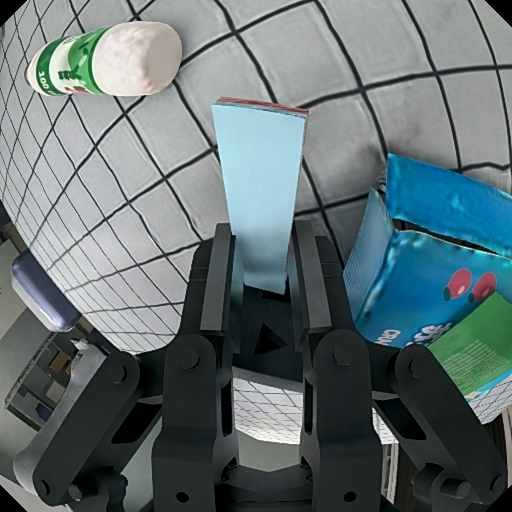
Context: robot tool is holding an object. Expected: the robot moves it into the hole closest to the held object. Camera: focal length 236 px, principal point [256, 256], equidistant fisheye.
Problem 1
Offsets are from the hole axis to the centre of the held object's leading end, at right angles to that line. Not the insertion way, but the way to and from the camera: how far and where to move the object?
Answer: 3 mm closer to the camera
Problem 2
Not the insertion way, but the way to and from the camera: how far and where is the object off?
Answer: 3 mm too far from the camera
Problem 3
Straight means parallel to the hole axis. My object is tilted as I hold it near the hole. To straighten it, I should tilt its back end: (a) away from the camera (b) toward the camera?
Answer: a
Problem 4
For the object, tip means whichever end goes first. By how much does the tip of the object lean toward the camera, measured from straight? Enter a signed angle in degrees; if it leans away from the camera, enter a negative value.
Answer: -11.9°
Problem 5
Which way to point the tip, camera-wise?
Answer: Toward the camera.
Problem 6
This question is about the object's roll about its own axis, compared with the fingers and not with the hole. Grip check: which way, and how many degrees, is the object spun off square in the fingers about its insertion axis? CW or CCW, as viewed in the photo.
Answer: CW 16.7°
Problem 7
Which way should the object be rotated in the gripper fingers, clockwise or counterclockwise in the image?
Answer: Counterclockwise
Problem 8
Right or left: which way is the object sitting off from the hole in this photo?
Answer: left
